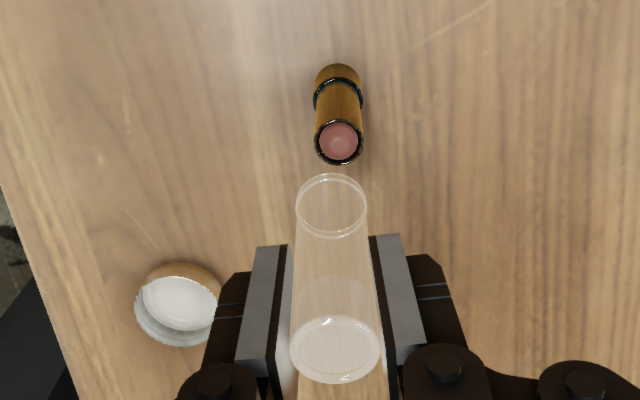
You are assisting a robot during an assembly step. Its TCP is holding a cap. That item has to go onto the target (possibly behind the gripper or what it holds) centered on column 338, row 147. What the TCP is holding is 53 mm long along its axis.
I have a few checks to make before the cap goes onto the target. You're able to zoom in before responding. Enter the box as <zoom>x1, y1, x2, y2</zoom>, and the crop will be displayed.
<zoom>200, 70, 420, 290</zoom>
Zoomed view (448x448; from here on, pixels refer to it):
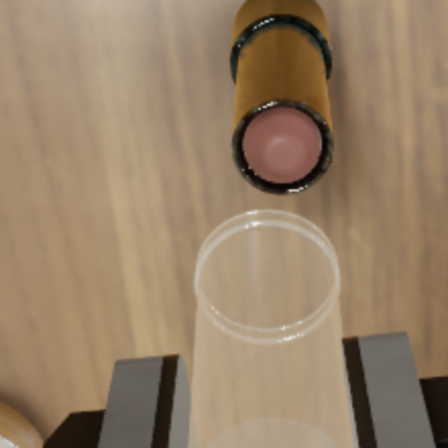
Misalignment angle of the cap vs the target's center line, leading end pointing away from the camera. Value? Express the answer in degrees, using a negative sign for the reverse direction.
-5
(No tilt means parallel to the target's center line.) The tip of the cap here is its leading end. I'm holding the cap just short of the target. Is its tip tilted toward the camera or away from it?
Toward the camera.
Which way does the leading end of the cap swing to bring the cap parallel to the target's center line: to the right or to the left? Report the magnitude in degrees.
Right, 1 degree
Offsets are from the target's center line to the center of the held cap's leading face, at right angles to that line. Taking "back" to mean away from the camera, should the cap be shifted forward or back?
forward
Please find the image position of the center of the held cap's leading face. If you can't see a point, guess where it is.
[267, 271]
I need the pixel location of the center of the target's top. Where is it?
[282, 157]
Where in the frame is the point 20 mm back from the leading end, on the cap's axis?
[269, 364]
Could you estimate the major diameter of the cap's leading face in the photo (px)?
143 px
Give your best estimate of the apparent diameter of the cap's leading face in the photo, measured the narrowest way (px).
120 px
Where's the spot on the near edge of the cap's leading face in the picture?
[266, 208]
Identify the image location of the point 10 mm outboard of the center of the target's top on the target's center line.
[283, 184]
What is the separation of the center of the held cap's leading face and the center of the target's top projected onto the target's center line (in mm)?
27.5 mm
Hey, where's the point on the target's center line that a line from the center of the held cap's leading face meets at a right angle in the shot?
[284, 240]
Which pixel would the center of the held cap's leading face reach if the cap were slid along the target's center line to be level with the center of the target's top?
[267, 184]
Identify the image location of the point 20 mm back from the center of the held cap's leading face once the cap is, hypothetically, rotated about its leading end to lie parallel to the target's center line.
[266, 353]
